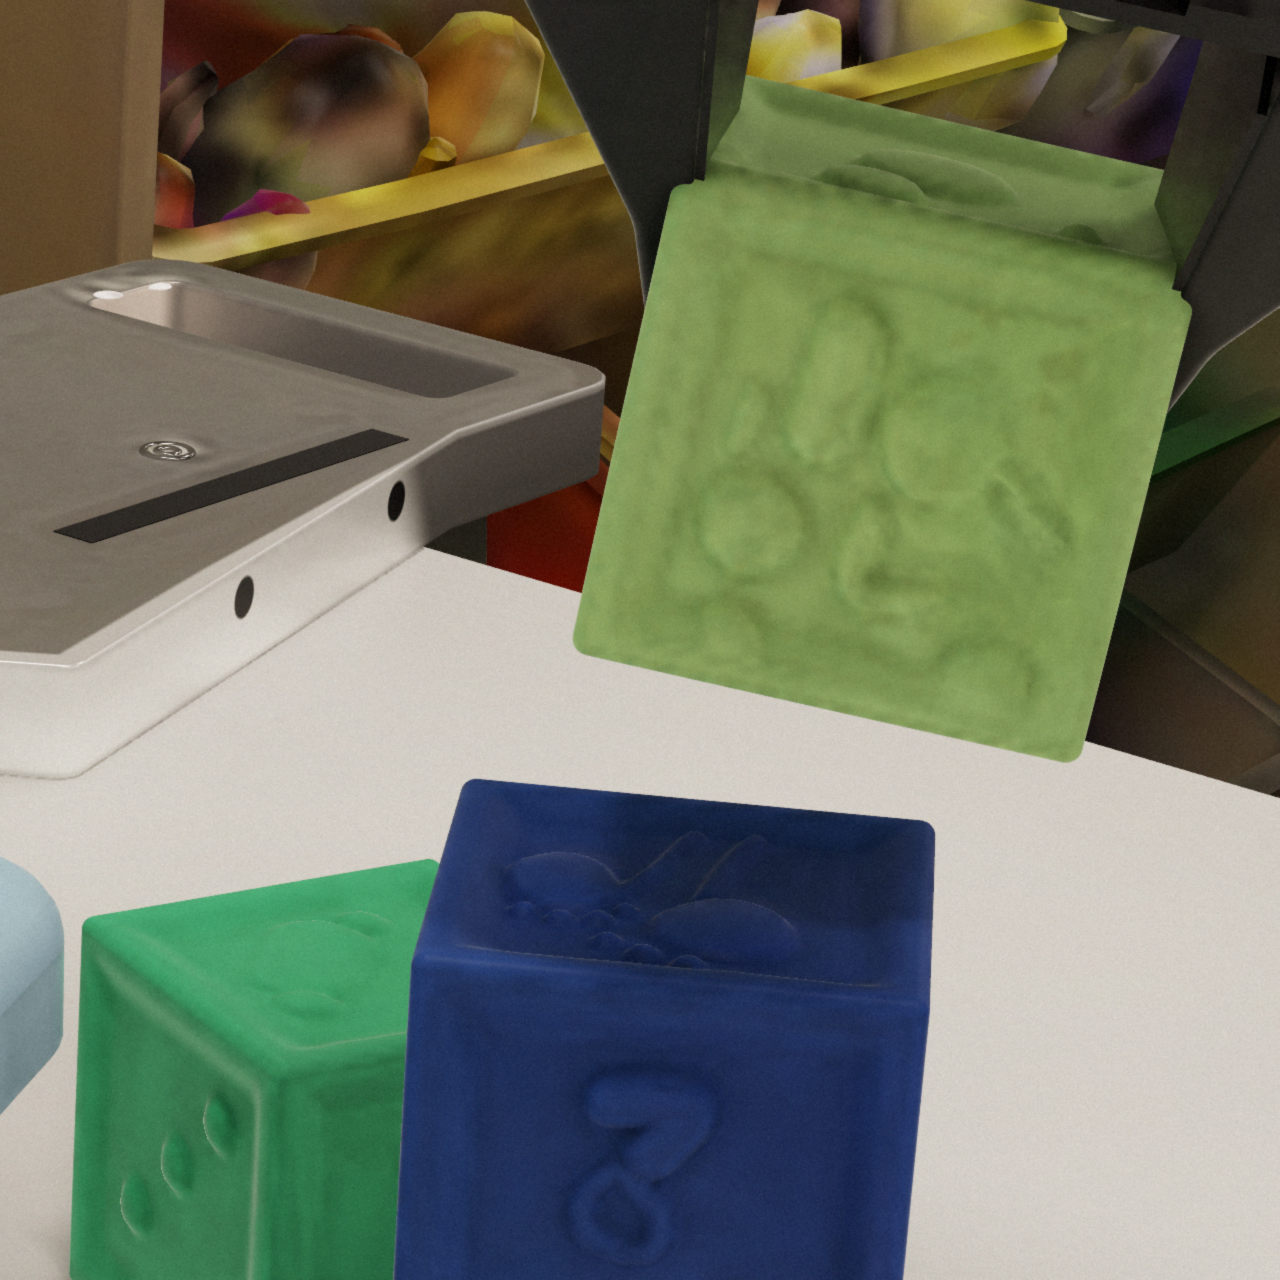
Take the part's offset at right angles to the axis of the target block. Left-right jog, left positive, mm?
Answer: 13.7 mm
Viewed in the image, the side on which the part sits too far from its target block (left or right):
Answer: Right
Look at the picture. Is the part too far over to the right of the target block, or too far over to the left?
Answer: right
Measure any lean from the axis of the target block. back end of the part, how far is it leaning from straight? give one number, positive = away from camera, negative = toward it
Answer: +2°
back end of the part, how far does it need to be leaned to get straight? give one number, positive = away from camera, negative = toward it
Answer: -2°
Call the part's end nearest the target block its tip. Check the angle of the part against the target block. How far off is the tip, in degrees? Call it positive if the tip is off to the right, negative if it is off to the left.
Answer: -8°
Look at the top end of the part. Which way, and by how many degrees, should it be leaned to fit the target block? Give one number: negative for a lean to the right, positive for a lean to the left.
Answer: +8°
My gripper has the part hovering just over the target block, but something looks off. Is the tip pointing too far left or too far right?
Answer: Too far left.
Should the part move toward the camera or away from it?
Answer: toward
